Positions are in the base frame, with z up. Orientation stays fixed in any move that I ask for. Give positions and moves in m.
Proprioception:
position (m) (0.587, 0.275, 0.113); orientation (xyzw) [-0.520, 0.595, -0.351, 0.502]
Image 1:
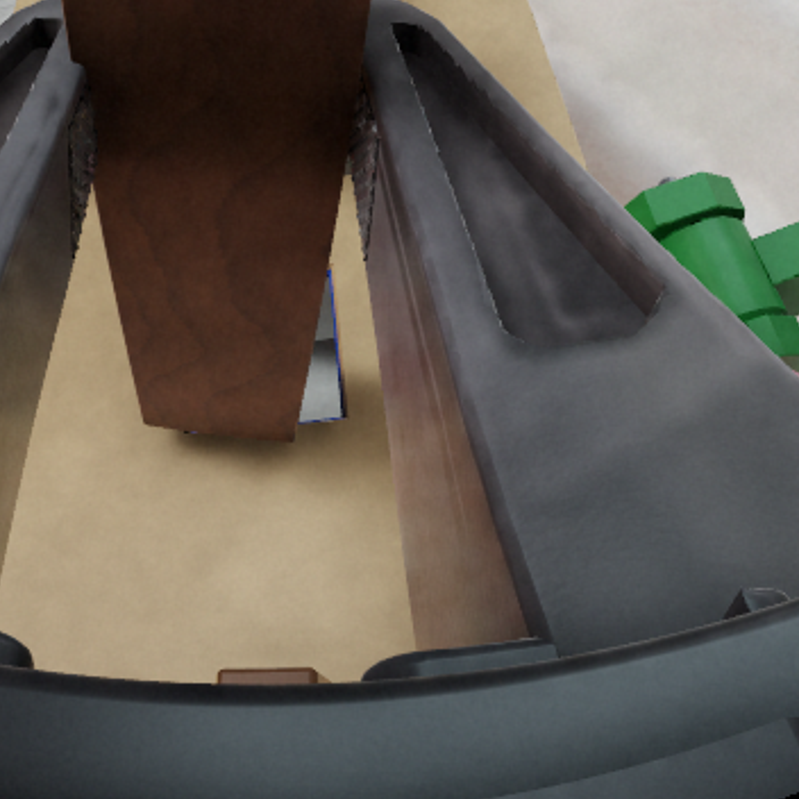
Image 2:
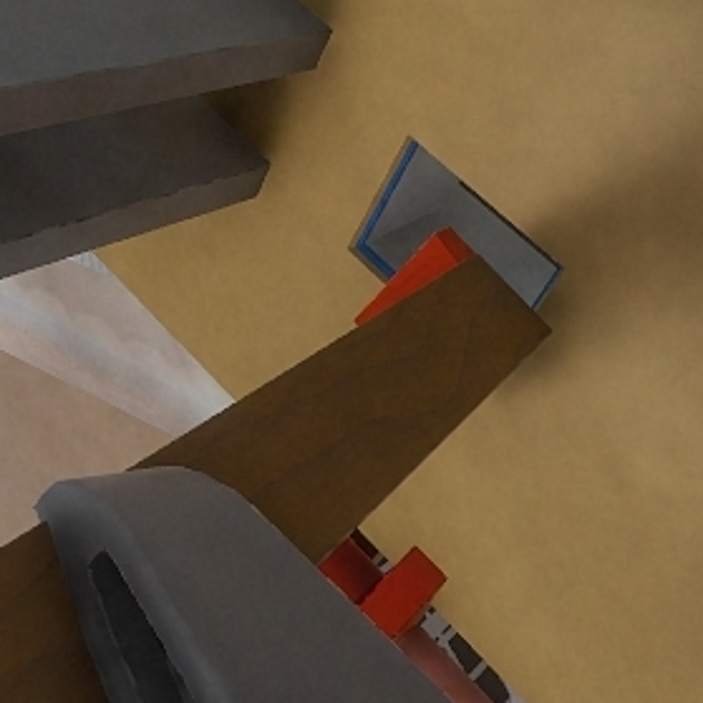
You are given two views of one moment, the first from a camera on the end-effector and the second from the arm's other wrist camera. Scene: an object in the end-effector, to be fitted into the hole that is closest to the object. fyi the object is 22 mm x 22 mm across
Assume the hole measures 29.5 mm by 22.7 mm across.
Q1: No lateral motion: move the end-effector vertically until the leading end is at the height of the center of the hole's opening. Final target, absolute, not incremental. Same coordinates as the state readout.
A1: (0.587, 0.275, 0.109)
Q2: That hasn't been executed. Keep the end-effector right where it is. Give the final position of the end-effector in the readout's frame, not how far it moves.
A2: (0.587, 0.275, 0.113)
